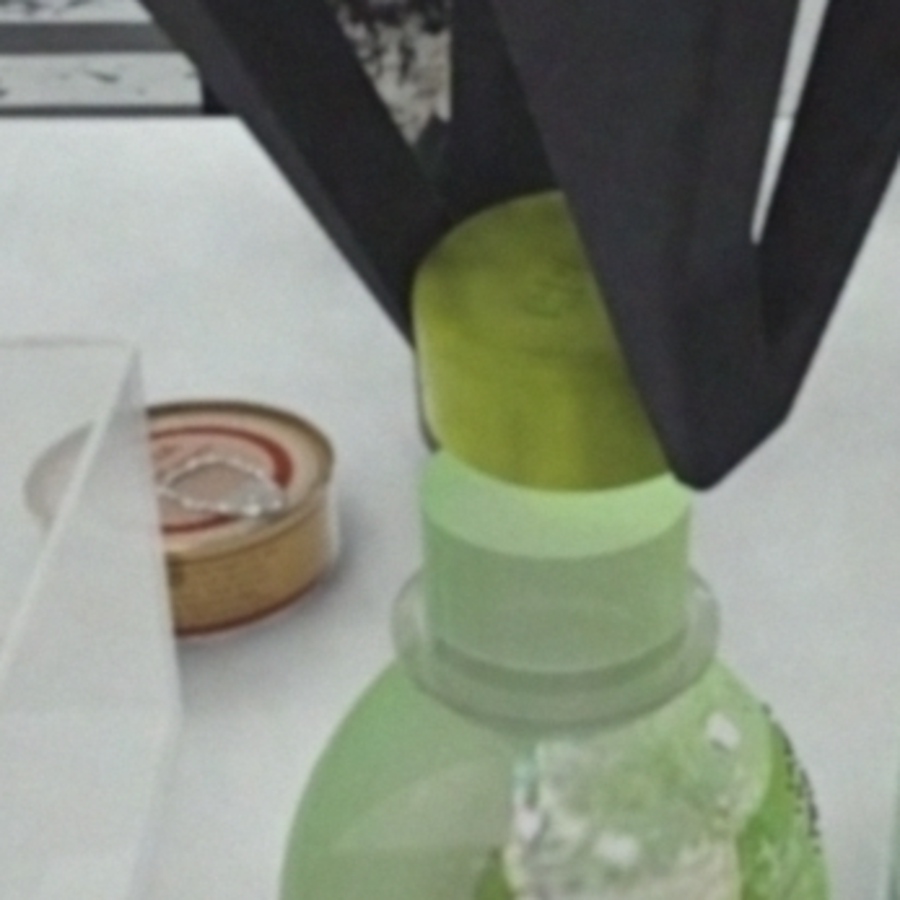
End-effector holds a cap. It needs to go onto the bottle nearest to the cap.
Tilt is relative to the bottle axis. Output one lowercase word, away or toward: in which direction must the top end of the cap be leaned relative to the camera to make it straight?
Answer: away
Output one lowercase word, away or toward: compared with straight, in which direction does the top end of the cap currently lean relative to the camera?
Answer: toward
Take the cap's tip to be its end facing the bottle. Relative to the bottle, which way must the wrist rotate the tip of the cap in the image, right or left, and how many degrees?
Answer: Left, 2 degrees
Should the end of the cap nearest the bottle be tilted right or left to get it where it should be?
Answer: left
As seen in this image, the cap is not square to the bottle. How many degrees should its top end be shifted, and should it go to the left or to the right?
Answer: 2 degrees, to the right
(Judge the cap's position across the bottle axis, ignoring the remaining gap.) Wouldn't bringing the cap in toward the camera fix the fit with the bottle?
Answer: Yes
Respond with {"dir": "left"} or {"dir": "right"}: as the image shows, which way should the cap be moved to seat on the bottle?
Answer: {"dir": "left"}
